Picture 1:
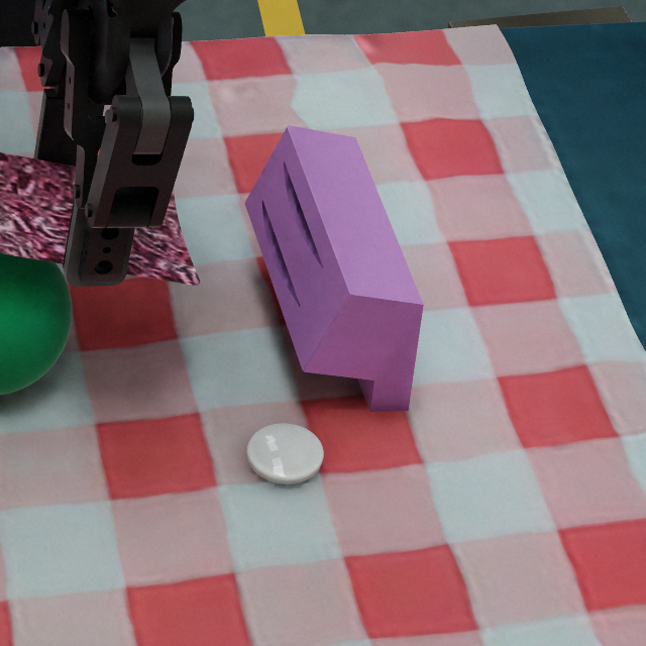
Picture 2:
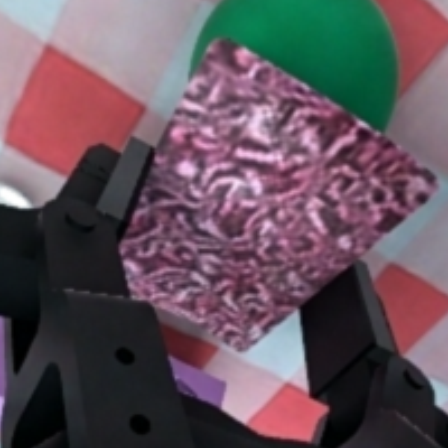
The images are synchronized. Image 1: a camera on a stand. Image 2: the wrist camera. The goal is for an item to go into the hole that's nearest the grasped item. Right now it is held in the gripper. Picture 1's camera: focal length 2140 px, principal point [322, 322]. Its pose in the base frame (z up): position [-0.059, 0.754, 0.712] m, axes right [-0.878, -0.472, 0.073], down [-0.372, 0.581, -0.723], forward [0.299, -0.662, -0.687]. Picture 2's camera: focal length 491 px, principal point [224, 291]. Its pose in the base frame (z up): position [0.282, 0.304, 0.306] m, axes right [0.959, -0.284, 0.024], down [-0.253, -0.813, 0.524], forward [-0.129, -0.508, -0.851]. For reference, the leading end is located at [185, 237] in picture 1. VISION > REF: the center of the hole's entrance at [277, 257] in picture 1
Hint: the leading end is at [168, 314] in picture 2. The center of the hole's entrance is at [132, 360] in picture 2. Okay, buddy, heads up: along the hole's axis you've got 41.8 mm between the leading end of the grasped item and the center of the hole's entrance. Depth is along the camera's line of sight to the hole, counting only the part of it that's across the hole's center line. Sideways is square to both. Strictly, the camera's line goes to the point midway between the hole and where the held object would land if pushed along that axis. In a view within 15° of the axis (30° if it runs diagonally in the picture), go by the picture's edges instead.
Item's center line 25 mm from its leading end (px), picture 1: [125, 226]
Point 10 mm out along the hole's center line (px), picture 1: [255, 253]
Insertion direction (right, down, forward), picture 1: [0.87, 0.12, 0.48]
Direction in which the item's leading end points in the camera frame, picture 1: [0.87, 0.14, 0.47]
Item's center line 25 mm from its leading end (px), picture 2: [202, 273]
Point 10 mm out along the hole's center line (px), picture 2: [141, 348]
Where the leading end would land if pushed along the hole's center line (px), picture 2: [128, 367]
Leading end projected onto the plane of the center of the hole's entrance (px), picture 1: [282, 251]
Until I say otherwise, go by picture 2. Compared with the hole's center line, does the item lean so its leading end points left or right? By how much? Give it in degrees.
1.4° left
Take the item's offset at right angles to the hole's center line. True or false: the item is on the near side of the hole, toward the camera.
True
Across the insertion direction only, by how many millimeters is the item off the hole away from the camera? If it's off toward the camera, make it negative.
-4 mm
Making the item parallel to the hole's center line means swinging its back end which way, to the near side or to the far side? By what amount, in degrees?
0.2° to the far side
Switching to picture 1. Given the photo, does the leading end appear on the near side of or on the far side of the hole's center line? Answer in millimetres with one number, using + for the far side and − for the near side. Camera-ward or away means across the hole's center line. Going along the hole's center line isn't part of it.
-3
